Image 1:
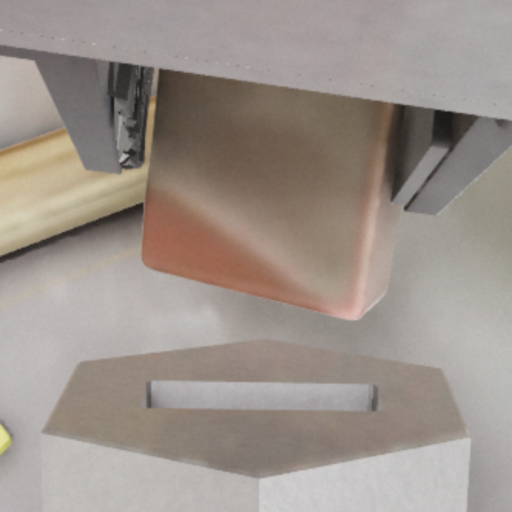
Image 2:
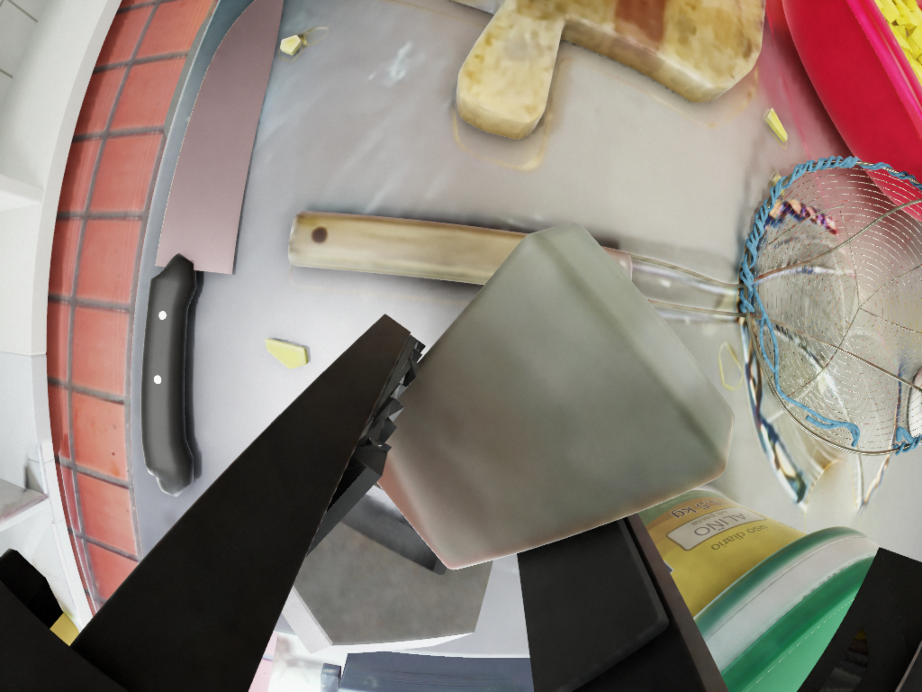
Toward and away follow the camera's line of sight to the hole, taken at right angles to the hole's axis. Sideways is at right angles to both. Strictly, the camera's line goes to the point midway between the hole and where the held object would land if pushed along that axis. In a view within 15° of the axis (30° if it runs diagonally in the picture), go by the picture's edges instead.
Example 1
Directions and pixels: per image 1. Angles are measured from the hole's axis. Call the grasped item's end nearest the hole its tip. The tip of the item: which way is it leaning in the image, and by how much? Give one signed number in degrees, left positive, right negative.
5°
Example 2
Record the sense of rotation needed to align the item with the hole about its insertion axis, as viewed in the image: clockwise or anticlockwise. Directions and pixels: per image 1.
anticlockwise
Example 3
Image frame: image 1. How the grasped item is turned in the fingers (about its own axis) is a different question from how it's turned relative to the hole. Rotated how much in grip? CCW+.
-23°
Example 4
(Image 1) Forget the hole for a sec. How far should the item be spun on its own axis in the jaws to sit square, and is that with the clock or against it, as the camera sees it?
23 degrees against the clock
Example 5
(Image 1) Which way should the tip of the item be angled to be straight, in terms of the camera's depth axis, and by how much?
Toward the camera, 9°
